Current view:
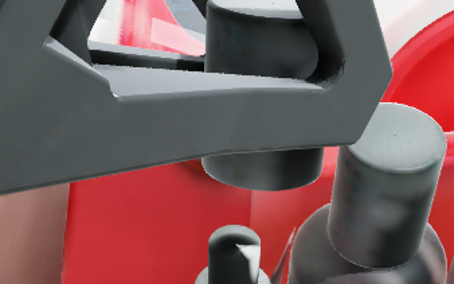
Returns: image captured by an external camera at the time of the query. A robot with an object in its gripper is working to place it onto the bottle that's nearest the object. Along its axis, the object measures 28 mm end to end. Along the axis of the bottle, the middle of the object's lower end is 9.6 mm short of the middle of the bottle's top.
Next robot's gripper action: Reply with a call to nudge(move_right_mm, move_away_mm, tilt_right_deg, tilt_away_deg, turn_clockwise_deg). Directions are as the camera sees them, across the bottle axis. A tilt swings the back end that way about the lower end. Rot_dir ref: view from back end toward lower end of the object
nudge(-4.1, -9.3, 0, -19, 0)
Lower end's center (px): [262, 167]
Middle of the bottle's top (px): [234, 243]
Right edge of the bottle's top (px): [261, 244]
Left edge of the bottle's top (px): [207, 242]
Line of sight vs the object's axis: 67°
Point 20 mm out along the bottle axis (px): [237, 156]
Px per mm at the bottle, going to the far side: 4.3
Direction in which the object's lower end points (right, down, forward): [-0.09, 0.90, 0.44]
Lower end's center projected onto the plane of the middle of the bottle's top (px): [259, 206]
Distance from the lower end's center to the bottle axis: 10.1 mm
